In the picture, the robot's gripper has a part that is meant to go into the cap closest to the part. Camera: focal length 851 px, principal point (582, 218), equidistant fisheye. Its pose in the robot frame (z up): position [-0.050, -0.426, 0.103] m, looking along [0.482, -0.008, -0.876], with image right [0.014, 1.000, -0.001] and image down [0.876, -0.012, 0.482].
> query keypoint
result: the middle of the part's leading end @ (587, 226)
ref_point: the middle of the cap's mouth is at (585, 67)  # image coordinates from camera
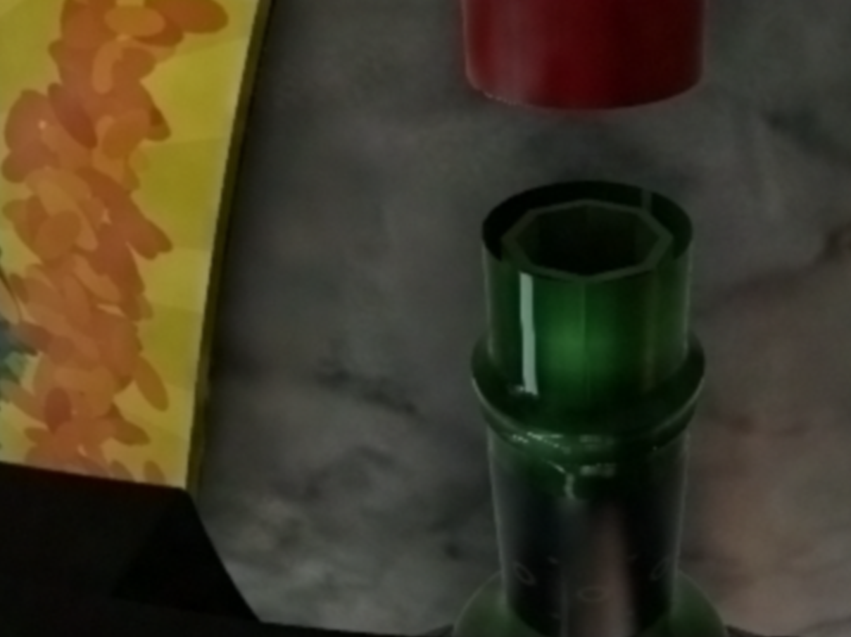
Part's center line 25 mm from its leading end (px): (588, 407)
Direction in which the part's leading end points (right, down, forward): [-0.01, -0.88, -0.47]
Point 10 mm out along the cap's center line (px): (586, 159)
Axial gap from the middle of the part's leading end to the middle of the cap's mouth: 17.0 mm
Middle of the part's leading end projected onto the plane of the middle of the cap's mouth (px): (585, 72)

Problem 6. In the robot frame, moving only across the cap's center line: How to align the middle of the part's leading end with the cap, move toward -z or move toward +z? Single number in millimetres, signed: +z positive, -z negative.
-1.6

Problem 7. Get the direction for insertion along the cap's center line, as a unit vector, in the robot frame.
[-1.00, 0.00, 0.00]

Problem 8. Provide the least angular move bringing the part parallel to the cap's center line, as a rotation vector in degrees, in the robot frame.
[0, 1, 0]

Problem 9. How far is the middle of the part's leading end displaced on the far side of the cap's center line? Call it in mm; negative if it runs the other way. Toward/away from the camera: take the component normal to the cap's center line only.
-1.6

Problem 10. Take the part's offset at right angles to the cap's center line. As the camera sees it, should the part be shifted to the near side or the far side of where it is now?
the far side

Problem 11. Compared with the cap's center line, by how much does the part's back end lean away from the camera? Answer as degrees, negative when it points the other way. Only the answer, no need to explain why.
-1
